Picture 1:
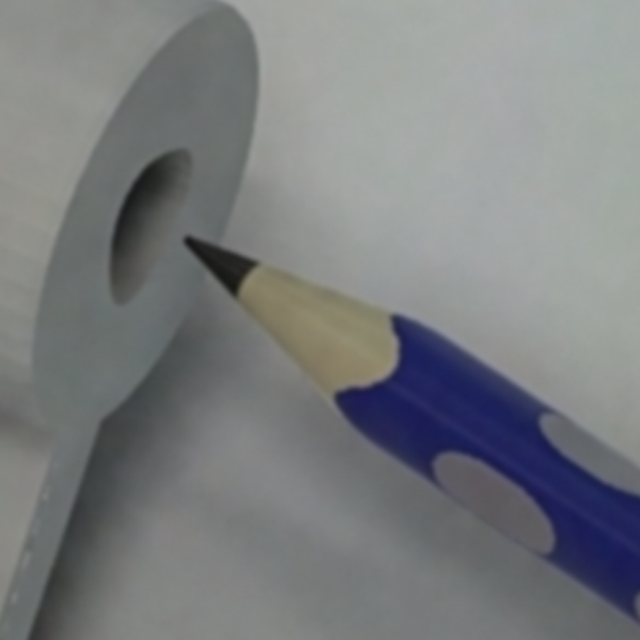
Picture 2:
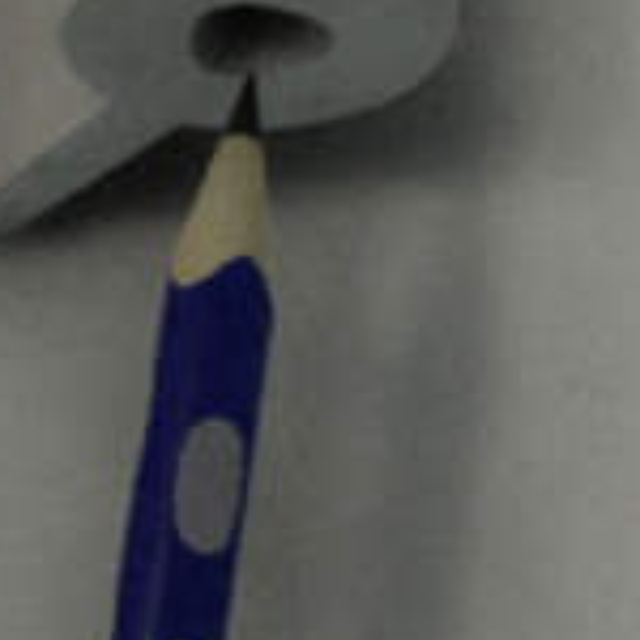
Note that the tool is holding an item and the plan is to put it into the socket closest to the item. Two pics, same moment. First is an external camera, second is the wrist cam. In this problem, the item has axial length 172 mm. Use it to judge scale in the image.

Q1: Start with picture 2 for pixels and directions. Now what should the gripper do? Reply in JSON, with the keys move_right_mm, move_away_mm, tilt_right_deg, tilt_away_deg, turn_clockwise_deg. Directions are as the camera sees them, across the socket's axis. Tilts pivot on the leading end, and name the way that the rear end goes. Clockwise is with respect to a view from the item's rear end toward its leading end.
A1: {"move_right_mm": 0.3, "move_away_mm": 0.3, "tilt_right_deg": 10, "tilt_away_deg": -4, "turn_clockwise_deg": 0}
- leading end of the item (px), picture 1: (185, 239)
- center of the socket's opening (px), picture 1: (148, 222)
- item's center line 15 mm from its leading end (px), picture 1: (394, 379)
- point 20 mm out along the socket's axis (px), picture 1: (461, 354)
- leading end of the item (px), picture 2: (252, 74)
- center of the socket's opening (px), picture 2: (256, 41)
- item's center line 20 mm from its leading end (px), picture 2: (205, 367)
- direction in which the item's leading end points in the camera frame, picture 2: [0.16, -0.95, 0.27]
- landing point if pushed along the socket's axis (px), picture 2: (251, 39)
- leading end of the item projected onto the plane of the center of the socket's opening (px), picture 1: (145, 221)
